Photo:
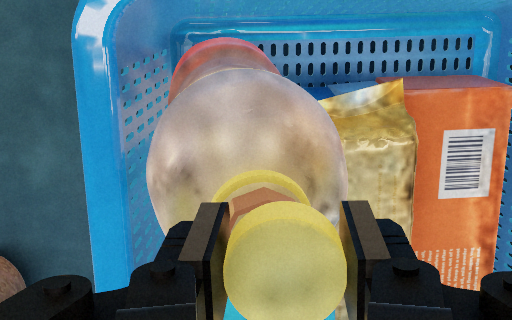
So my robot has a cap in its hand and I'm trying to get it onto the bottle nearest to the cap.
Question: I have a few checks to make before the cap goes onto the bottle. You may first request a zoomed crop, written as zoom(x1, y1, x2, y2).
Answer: zoom(170, 110, 380, 320)
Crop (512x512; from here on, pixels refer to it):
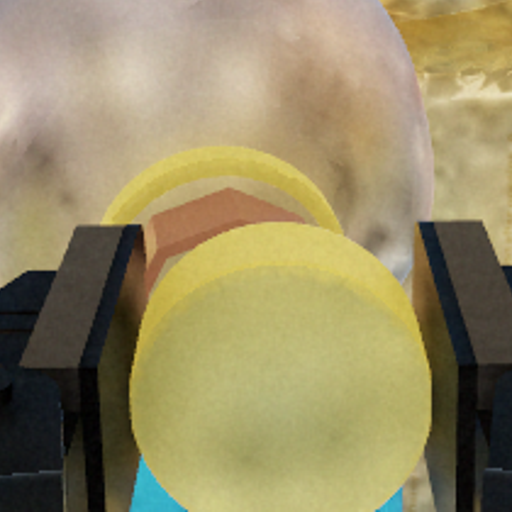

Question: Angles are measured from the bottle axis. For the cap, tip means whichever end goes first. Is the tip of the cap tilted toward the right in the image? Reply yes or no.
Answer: yes

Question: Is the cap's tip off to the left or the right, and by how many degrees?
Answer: The right, 7°

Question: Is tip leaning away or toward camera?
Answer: away

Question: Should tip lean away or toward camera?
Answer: toward

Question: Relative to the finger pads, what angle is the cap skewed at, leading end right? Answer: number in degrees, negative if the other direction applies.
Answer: -1

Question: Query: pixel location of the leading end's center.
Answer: (278, 350)

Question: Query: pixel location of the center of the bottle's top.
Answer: (233, 324)

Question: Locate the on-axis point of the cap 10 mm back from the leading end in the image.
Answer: (280, 392)

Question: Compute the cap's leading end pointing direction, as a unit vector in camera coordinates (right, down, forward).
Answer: [0.03, -0.27, 0.96]

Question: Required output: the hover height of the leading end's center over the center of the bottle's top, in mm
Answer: 5.7 mm

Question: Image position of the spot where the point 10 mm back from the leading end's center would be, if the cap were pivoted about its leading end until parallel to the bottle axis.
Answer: (293, 395)

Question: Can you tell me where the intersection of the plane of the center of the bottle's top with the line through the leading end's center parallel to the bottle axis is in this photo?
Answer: (271, 327)
